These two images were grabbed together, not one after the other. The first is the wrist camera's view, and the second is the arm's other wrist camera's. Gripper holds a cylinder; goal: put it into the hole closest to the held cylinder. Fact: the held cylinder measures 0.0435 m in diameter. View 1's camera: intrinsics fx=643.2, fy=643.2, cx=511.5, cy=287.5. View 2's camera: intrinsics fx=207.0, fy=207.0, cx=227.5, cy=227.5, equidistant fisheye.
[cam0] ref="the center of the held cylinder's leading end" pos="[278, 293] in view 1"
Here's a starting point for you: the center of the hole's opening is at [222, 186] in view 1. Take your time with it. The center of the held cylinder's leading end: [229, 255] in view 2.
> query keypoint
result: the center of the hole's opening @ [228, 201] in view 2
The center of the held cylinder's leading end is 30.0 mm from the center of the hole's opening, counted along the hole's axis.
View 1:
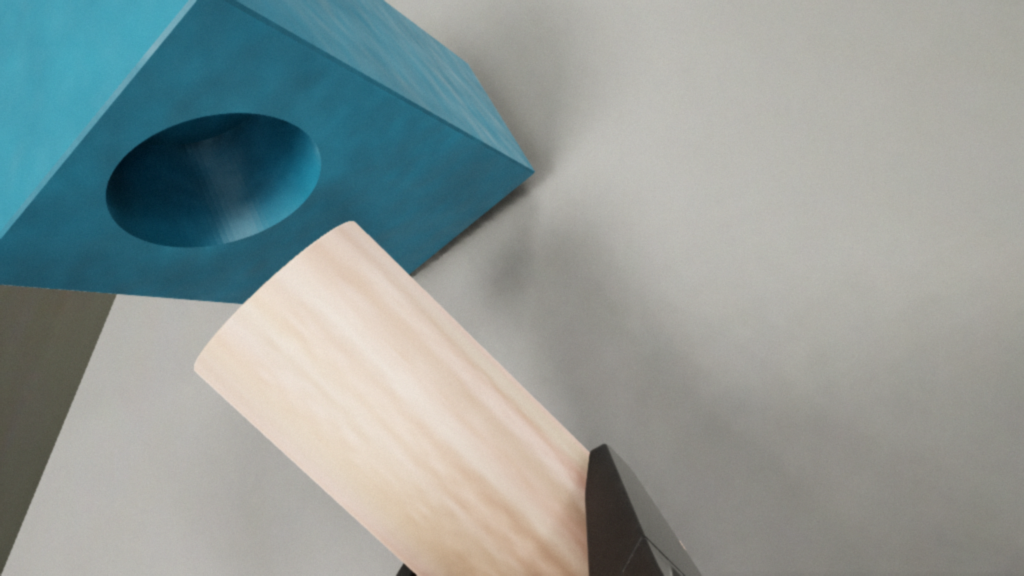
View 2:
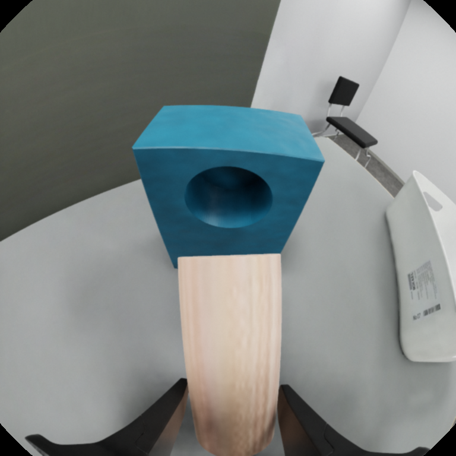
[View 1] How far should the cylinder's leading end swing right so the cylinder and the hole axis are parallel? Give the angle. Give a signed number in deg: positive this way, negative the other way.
23
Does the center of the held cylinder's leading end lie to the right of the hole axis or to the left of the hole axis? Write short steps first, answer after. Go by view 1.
Leading end at [278, 293], hole at [222, 186]
Gap along the axis ≈ 30.0 mm
Pushed straight in, it lands at [232, 182]
Its miss has a component of 10.9 px right
Scale that way ≈ 4.77 px/mm
Offset = 10.9 / 4.77 = 2.3 mm
Answer: right
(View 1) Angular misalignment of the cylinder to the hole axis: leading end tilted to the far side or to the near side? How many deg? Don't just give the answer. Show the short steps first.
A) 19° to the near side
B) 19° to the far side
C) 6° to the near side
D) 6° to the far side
If it were straight, the cylinder would be seen about 63° from end-on
It's seen about 82° from end-on
Its rear end leans 82 - 63 = 19° to the far side, so its leading end points to the near side
Answer: A
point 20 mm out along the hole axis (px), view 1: [252, 259]
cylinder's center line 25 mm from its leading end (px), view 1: [365, 376]
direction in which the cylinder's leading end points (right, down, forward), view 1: [-0.70, -0.70, -0.10]
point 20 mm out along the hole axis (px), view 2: [226, 234]
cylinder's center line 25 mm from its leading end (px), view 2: [231, 312]
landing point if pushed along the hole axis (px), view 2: [231, 203]
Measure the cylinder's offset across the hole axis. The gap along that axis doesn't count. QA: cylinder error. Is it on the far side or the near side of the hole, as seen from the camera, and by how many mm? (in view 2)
Far side, 1.3 mm
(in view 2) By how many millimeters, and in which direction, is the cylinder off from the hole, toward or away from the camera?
1.3 mm away from the camera
